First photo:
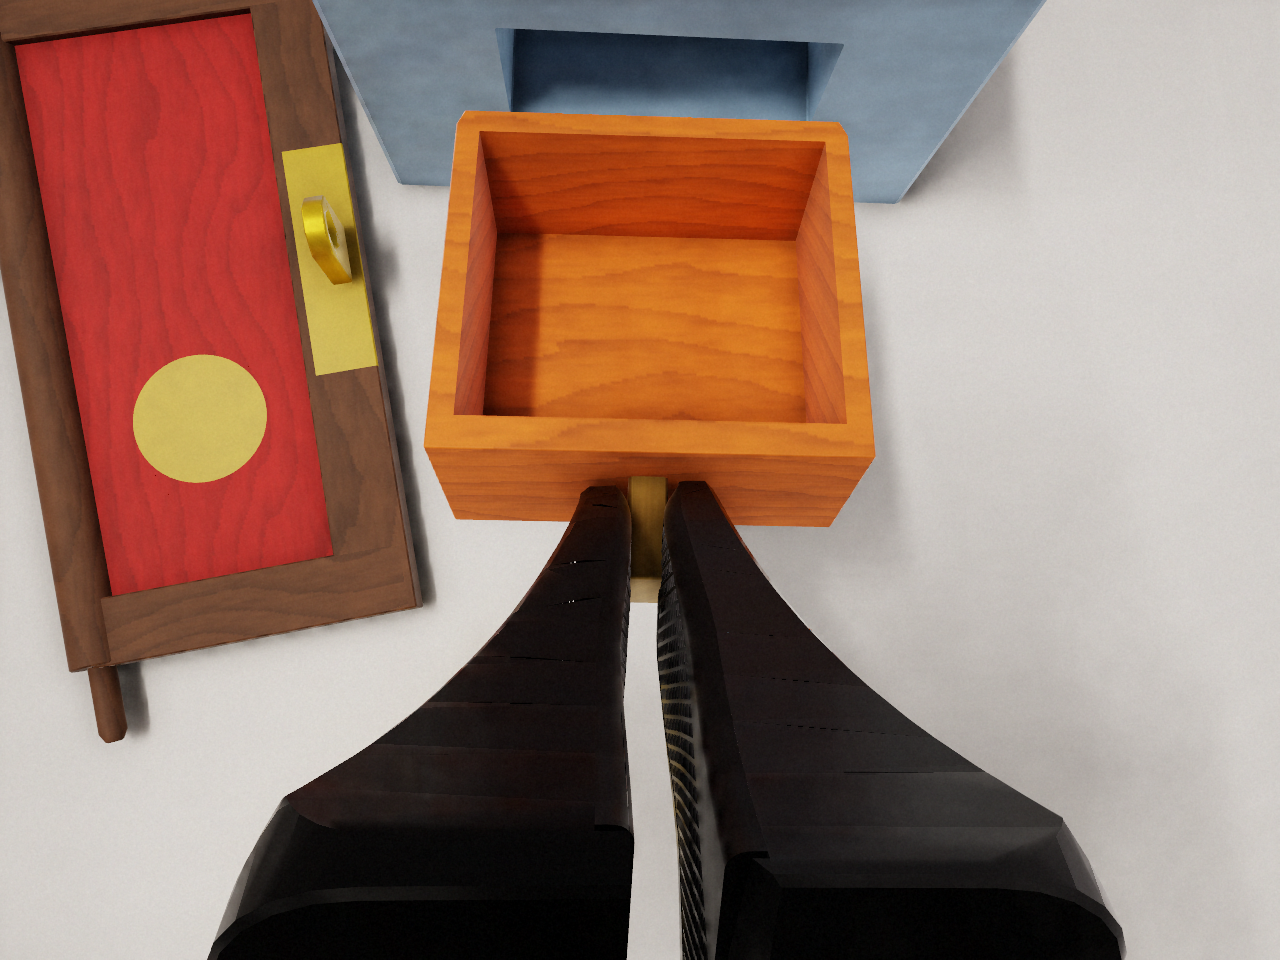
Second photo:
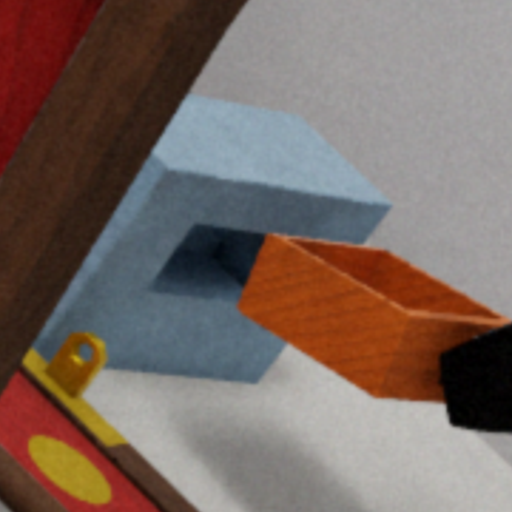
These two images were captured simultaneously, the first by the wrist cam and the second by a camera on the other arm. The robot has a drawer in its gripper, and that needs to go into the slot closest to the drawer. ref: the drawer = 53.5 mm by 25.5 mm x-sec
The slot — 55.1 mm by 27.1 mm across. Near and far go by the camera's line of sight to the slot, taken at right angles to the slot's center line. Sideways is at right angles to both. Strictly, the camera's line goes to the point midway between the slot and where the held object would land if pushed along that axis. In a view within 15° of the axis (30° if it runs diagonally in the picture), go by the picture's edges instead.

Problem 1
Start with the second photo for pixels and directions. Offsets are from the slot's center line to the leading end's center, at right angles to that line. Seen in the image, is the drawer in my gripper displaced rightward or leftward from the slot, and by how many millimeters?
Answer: Rightward, 15 mm

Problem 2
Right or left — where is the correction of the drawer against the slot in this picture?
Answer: Left

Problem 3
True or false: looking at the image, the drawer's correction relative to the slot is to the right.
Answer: False

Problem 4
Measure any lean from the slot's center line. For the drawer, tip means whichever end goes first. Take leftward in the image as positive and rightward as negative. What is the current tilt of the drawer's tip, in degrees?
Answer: 13°

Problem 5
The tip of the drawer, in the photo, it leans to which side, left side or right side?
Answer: left

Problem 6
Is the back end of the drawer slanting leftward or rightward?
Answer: It slants rightward.

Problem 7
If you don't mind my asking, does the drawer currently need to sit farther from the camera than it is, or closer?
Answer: farther

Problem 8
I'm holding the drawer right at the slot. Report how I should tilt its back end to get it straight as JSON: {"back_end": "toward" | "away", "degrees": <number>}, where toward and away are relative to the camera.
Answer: {"back_end": "away", "degrees": 6}

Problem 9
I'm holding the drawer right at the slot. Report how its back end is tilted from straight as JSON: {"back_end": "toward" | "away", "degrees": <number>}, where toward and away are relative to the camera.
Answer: {"back_end": "toward", "degrees": 6}
